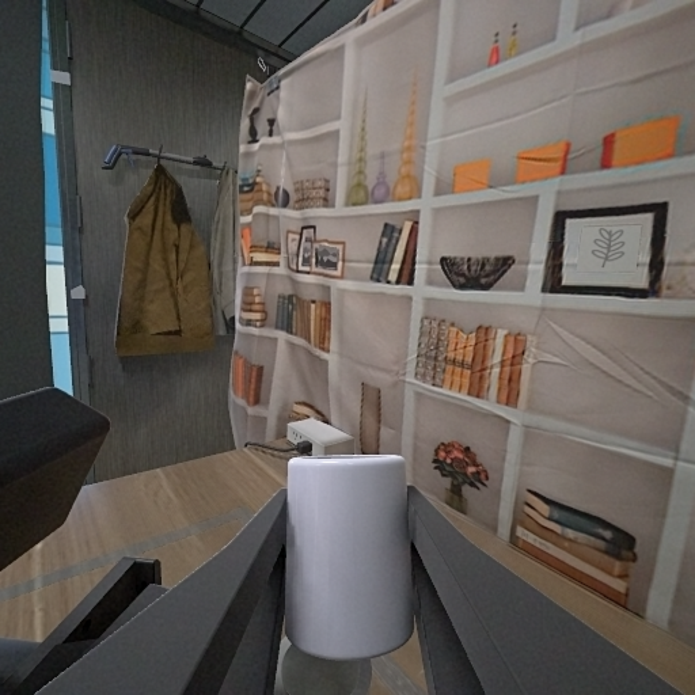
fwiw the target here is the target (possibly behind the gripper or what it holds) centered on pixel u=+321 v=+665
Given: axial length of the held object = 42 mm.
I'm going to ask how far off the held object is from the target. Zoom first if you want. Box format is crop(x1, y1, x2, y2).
crop(160, 285, 570, 695)
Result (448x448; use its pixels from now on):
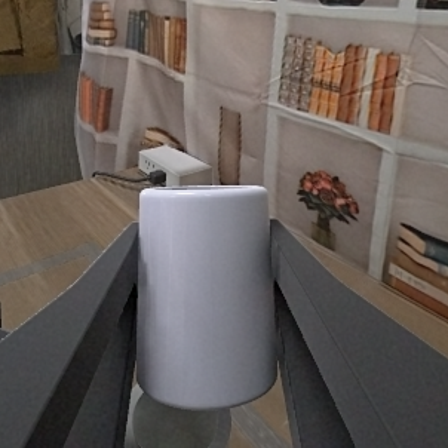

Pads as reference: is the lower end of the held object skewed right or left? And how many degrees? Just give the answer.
0°

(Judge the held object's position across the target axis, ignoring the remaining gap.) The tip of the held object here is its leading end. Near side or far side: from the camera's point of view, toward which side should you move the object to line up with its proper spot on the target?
Near side

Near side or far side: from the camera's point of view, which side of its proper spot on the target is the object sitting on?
Far side

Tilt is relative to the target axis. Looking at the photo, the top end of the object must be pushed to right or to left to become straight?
right

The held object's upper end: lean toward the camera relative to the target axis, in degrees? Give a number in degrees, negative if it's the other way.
-23

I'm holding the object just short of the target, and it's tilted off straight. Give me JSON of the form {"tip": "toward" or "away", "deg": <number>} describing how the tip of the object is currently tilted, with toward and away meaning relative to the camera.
{"tip": "toward", "deg": 23}
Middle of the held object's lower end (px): [206, 373]
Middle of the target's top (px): [175, 415]
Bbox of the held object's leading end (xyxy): [135, 345, 278, 413]
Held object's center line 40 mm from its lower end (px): [203, 196]
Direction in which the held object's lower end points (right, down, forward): [0.02, 0.97, -0.25]
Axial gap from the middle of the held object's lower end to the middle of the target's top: 8.5 mm
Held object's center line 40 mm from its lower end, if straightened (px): [214, 215]
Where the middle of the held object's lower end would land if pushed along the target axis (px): [205, 404]
